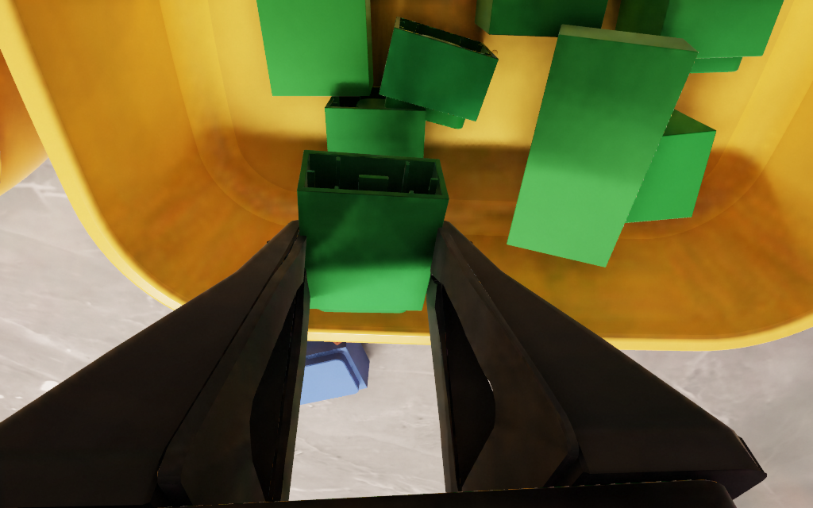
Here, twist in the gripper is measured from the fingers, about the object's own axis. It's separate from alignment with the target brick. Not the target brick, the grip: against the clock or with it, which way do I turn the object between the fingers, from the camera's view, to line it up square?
against

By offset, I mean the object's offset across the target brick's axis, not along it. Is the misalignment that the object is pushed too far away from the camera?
No

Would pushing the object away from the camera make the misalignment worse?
No

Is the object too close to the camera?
Yes.

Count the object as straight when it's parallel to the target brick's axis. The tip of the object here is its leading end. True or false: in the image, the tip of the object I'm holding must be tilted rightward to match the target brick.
True

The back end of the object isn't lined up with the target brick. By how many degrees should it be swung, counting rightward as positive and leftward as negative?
-6.7°

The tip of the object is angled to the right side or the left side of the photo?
It is angled to the left side.

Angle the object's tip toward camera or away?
away

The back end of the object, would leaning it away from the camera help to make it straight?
No

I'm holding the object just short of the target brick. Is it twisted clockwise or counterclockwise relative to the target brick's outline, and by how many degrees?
Clockwise, 5.2 degrees.
